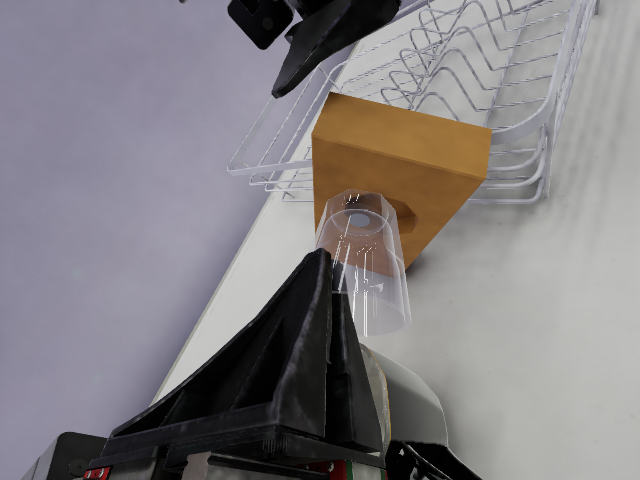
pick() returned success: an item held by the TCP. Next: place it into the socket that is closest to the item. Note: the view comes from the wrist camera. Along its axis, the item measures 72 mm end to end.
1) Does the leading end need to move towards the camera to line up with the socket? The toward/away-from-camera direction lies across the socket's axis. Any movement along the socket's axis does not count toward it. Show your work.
Leading end at [359, 213], socket at [379, 216]
Gap along the axis ≈ 5.5 mm
Pushed straight in, it lands at [361, 206]
Its miss has a component of 4.6 px towards the camera
Scale that way ≈ 0.75 px/mm
Offset = 4.6 / 0.75 = 6.1 mm
=> No
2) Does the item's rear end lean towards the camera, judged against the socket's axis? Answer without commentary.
Yes
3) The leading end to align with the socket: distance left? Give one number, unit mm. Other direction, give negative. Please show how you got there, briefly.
Leading end at [359, 213], socket at [379, 216]
Gap along the axis ≈ 5.5 mm
Pushed straight in, it lands at [361, 206]
Its miss has a component of 20.6 px left
Scale that way ≈ 1.48 px/mm
Offset = 20.6 / 1.48 = 13.9 mm
=> -13.9
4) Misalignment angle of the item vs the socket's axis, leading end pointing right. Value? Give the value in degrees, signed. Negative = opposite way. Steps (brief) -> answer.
Leading end at [359, 213]
50 mm back along its center line: [352, 280]
If it were straight, that would be at [337, 283]
The difference has a component of 13.5 px right
At about 1.71 px/mm, that's 13.5 / 1.71 = 7.9 mm
Its rear end leans asin(7.9 / 50) = 9° that way, so its leading end points left
=> -9
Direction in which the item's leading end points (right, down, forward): [0.15, -0.81, 0.56]
